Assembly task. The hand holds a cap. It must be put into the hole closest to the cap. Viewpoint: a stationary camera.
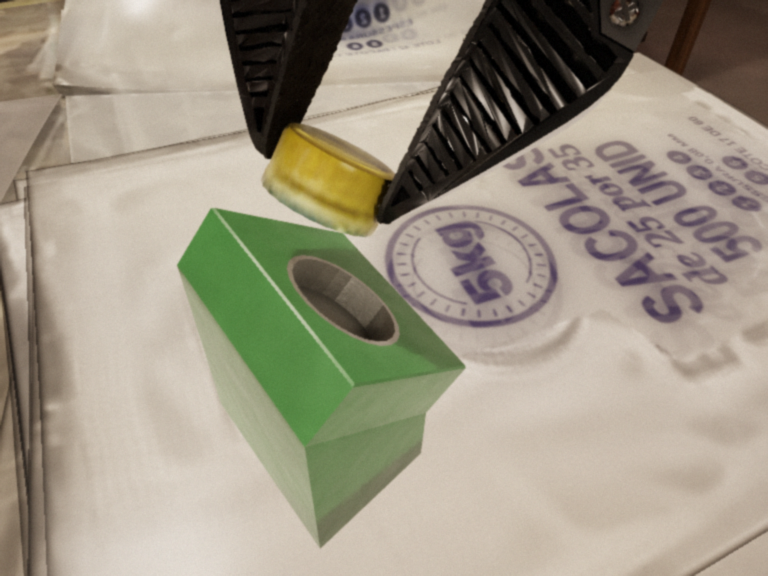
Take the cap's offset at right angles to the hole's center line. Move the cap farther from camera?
No

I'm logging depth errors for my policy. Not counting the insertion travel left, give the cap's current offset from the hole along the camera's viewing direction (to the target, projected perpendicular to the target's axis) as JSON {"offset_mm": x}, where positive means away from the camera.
{"offset_mm": 1}

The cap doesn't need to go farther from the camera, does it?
No, it doesn't.

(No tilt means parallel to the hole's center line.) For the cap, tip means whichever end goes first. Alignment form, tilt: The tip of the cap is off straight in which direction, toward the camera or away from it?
The tip is off straight by 2° toward the camera.

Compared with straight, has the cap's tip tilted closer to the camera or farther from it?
Closer to the camera.

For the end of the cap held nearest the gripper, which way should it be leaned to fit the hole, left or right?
right

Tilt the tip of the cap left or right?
Left

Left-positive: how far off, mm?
17 mm

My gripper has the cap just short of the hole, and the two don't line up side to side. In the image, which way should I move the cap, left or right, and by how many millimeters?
Right, 17 mm

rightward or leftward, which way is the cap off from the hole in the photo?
leftward
